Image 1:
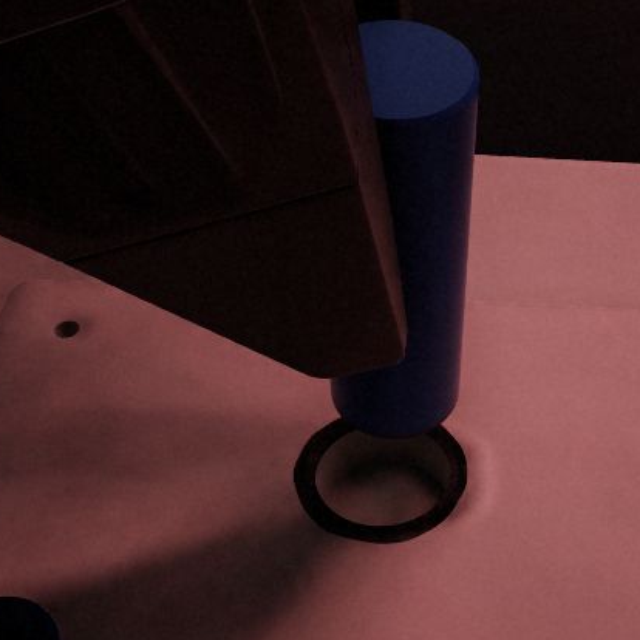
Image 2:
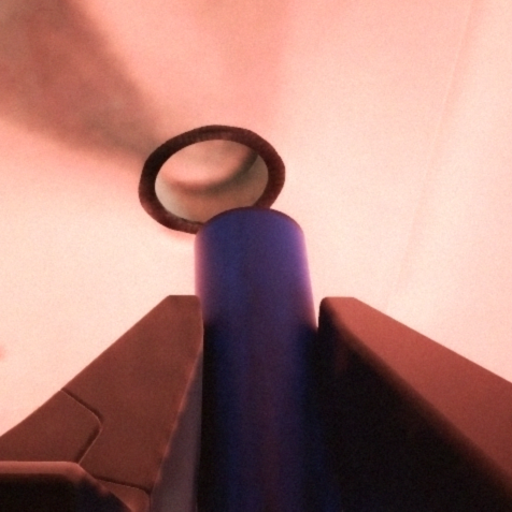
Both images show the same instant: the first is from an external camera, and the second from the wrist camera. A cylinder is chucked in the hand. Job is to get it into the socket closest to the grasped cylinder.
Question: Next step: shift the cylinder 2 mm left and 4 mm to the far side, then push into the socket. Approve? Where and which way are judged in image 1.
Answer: No. That move goes the wrong way. Tilt the cylinder's back end 6° to the far side, pivoting on its leading end. Shift the cylinder 2 mm left and 4 mm to the near side. Then guide it straight in.
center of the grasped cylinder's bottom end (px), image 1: [395, 389]
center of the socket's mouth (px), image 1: [383, 471]
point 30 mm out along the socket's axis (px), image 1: [374, 298]
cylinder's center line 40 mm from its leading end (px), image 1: [395, 143]
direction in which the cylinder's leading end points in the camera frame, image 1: [-0.09, 0.66, 0.75]
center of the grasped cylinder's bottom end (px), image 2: [249, 242]
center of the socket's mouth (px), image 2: [212, 184]
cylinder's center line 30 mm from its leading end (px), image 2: [263, 430]
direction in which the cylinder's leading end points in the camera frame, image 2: [0.02, -0.71, 0.71]
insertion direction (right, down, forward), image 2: [-0.08, -0.68, 0.73]
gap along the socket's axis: 11 mm
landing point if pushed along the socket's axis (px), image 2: [237, 189]
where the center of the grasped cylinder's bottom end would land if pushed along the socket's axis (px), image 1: [397, 447]
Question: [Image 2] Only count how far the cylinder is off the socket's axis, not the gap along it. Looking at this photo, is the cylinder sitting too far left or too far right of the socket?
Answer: It's sitting too far right.
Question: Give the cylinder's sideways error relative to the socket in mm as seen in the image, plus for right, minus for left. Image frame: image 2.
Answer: +4 mm
